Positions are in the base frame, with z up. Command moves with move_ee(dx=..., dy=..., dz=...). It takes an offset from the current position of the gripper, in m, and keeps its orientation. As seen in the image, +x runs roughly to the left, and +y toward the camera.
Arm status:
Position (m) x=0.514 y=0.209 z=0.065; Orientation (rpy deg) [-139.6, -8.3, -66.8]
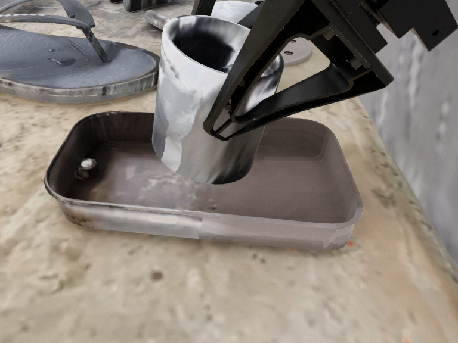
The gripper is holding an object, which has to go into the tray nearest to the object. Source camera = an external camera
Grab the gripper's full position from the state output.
x=0.514 y=0.209 z=0.065

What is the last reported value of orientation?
[-139.6, -8.3, -66.8]
